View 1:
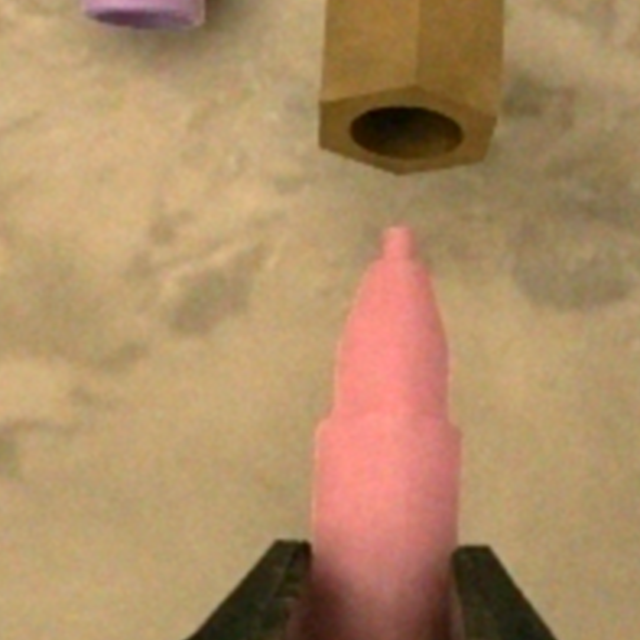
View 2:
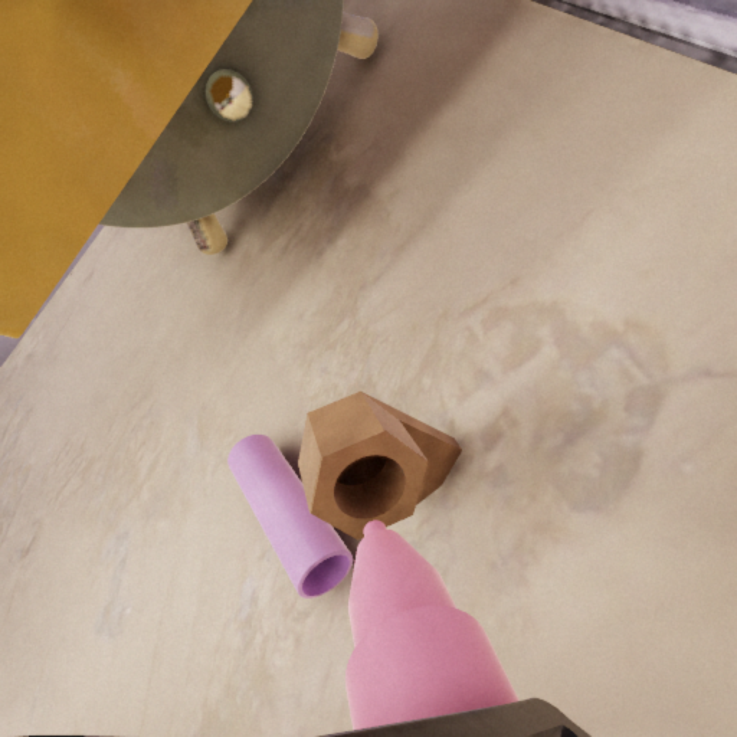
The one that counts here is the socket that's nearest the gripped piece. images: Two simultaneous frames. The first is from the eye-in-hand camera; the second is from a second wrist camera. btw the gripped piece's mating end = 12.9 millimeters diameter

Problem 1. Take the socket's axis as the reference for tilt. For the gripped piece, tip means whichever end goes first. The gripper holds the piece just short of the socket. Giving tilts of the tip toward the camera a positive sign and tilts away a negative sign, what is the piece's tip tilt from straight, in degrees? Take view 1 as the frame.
-5.4°
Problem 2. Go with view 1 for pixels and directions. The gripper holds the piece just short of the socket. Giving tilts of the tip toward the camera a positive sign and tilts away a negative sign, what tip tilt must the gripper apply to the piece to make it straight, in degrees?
+5.4°
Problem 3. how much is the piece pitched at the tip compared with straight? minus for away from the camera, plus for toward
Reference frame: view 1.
-5.4°
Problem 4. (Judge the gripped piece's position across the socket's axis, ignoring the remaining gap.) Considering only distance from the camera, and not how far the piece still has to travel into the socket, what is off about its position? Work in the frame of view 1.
It is too close to the camera
